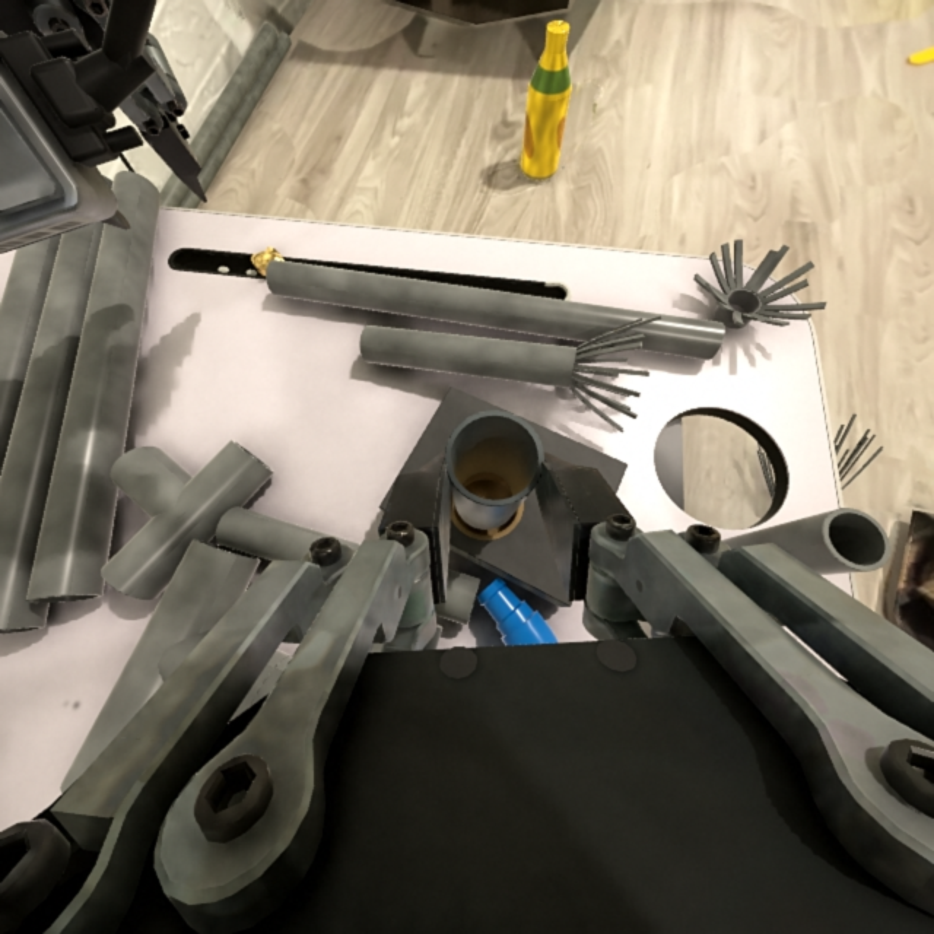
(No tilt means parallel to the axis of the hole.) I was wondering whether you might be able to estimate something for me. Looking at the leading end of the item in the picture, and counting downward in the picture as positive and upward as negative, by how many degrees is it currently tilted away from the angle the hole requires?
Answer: -5°
